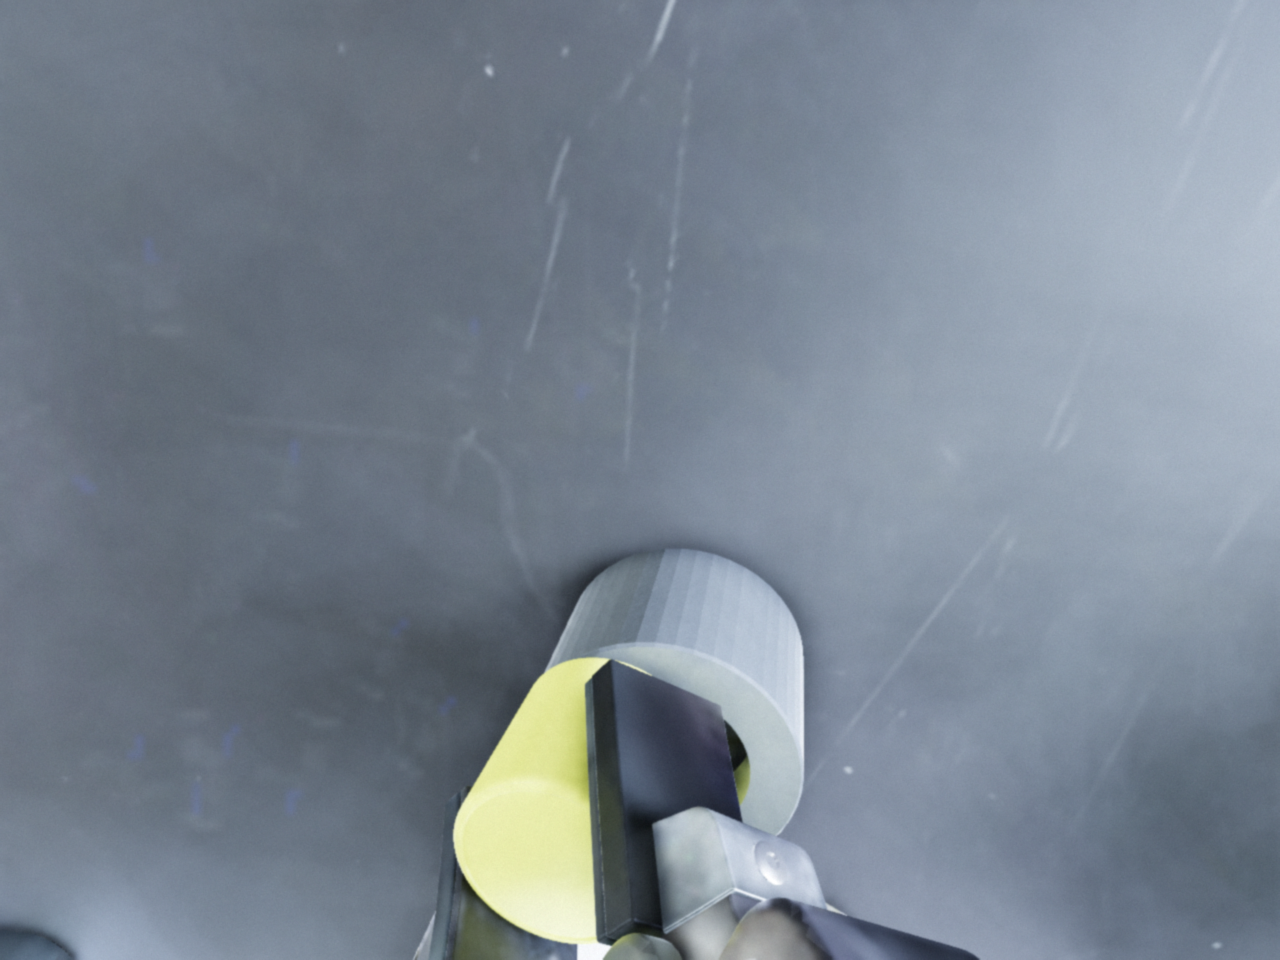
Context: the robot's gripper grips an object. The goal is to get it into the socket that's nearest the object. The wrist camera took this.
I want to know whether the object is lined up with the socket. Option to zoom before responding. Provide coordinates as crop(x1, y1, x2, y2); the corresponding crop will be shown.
crop(330, 520, 770, 960)
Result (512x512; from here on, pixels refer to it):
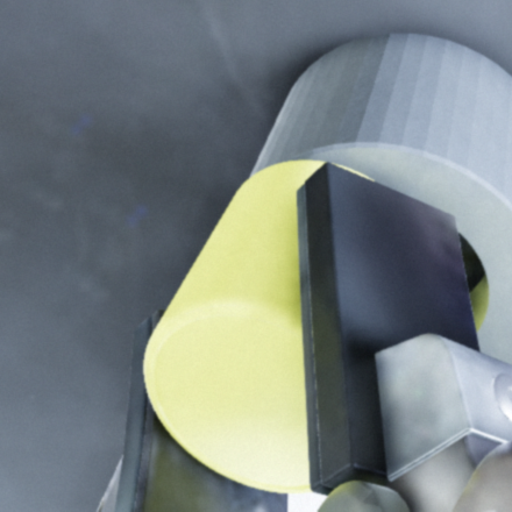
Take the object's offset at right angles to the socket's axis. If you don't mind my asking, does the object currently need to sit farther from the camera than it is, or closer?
farther
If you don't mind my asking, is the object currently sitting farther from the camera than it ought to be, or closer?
closer
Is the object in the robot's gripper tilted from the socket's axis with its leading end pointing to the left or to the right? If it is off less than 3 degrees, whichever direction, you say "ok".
Right
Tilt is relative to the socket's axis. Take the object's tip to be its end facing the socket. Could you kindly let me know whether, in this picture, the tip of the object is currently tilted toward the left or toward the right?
The tip is tilted toward the right.
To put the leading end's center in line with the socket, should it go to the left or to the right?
Right
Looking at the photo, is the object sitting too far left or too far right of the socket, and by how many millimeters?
Too far left, 9.6 mm
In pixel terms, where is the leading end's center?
(324, 247)
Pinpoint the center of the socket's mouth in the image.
(382, 285)
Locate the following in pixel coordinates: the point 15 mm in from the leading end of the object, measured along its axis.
(292, 321)
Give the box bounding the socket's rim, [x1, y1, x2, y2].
[279, 197, 488, 367]
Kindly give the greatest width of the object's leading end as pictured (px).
209
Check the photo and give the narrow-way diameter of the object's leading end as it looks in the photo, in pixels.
159
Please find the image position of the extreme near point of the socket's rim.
(405, 202)
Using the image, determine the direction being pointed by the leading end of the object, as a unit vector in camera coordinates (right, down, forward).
[0.25, -0.37, 0.89]
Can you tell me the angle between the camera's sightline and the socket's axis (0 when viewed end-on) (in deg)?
43
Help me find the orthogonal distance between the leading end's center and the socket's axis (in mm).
10.9
